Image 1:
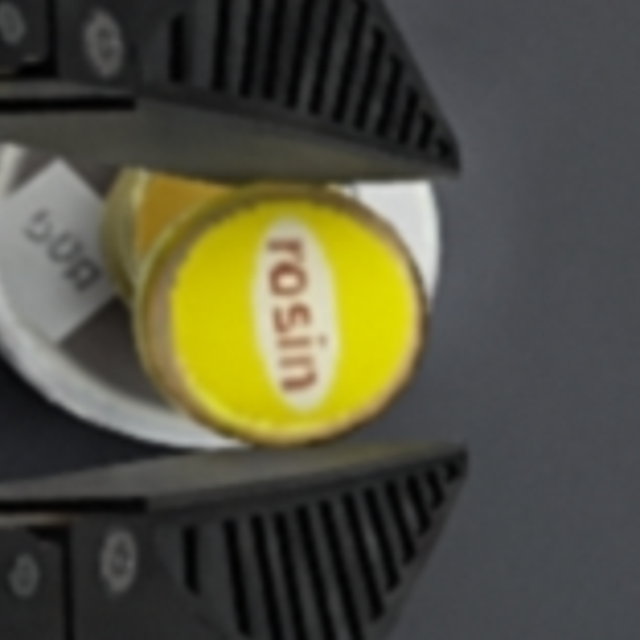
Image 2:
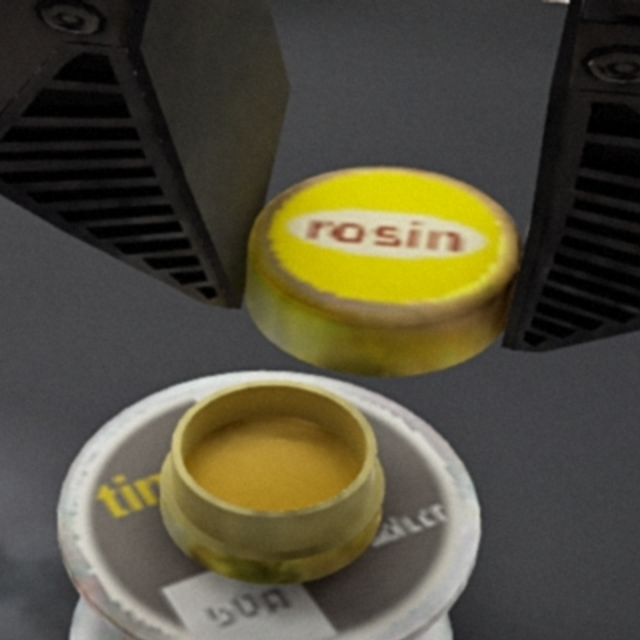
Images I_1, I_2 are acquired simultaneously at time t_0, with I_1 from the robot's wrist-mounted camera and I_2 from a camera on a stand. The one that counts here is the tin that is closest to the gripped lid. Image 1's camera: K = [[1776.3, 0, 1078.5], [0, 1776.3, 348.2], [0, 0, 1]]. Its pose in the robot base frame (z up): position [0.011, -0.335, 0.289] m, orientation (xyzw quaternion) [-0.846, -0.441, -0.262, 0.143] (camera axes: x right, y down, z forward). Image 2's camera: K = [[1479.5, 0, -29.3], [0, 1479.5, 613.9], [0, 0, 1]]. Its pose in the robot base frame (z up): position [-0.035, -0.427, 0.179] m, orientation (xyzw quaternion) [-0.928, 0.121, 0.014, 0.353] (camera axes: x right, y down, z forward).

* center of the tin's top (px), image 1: (242, 232)
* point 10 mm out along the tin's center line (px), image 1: (257, 227)
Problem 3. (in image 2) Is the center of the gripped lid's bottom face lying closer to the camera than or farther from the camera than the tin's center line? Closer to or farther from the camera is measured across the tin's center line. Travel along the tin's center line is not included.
closer
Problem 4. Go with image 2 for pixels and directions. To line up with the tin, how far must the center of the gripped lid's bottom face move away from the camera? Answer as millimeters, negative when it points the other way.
2.9
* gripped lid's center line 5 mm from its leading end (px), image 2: (381, 257)
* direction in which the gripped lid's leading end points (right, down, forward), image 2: [0.10, 0.66, 0.74]
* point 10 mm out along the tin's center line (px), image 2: (276, 387)
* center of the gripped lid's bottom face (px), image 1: (278, 315)
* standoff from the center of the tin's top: 27.4 mm
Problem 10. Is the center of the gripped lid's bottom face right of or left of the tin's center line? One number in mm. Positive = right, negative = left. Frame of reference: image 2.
11.0
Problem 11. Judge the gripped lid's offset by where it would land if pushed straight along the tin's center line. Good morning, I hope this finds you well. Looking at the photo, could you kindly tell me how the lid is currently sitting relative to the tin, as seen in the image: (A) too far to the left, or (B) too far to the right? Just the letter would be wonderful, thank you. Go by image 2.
B
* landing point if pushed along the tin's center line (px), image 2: (357, 465)
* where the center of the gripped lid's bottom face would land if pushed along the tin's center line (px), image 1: (235, 321)
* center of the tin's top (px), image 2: (272, 445)
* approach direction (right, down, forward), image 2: [0.11, 0.65, 0.75]
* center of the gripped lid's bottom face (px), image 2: (376, 293)
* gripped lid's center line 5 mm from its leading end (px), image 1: (288, 314)
